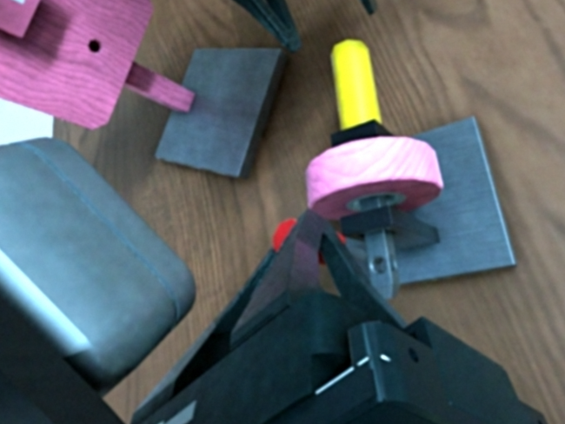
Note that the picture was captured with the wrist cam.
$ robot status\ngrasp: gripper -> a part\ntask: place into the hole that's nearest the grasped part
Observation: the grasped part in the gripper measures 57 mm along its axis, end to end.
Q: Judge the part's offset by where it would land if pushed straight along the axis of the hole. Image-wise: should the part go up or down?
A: Down
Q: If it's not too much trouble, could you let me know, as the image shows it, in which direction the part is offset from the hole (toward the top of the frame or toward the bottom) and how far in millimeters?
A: Toward the top of the frame, 2.9 mm
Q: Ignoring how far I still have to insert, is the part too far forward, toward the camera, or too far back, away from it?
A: It's too far back.
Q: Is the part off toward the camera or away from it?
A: away
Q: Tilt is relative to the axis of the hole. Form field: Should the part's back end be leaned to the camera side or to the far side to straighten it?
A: The back end should be leaned 8° to the camera side.
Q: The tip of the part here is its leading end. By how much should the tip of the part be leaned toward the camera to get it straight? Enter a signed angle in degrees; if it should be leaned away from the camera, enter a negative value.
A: -8°
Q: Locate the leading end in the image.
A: (366, 256)
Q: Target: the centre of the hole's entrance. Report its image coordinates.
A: (378, 264)
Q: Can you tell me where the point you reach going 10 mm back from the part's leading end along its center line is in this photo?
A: (355, 254)
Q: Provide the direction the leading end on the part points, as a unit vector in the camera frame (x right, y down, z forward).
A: [0.59, 0.32, 0.74]
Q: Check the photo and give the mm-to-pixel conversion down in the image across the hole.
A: 2.1
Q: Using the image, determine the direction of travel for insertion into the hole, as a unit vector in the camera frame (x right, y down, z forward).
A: [0.47, 0.29, 0.83]
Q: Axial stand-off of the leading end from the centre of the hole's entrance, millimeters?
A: 2.3 mm
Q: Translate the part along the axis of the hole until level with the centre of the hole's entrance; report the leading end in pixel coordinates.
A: (368, 257)
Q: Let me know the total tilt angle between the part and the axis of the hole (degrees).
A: 9
